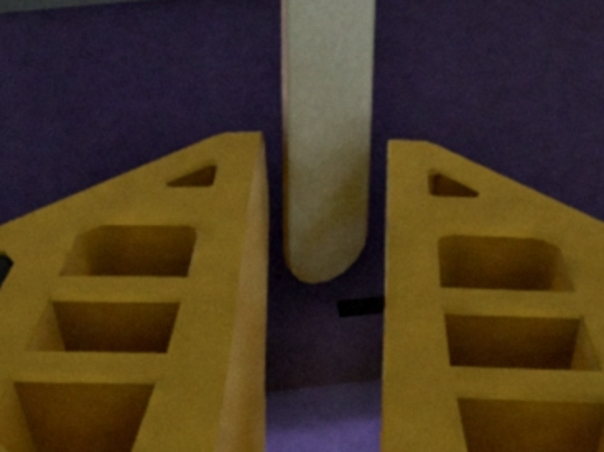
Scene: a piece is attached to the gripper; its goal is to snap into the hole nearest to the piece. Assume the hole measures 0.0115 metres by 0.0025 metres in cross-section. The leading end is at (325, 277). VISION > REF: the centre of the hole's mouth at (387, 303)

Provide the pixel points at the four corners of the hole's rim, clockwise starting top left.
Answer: (336, 300), (434, 290), (439, 306), (339, 317)

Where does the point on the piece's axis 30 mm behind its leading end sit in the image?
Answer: (328, 48)

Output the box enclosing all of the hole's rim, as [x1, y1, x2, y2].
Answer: [336, 290, 439, 317]

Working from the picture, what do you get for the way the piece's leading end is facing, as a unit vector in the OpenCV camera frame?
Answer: [0.02, 0.86, 0.51]

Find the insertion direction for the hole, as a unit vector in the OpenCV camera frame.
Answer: [0.04, 0.78, 0.62]

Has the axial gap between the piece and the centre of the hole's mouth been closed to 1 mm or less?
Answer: No

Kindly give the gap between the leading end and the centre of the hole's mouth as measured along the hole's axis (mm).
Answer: 3.9 mm

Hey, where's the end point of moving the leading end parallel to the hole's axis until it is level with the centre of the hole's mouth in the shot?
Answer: (325, 300)

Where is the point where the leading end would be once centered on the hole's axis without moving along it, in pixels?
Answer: (388, 280)

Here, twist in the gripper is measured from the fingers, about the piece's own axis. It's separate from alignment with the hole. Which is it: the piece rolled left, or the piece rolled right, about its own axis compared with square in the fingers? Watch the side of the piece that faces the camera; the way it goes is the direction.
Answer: Right

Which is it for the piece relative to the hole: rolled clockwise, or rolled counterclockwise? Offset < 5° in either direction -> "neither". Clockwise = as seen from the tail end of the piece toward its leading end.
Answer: Counterclockwise

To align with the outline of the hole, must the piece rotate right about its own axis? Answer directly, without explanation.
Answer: No

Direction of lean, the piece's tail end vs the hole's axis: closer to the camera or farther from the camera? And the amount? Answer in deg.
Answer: Farther, 8°

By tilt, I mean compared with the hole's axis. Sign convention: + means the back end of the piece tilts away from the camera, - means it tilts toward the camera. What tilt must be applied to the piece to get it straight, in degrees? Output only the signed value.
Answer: -8

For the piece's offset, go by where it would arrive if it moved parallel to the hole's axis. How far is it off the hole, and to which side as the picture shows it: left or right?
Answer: 7.1 mm to the left

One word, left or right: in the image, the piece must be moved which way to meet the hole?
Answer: right
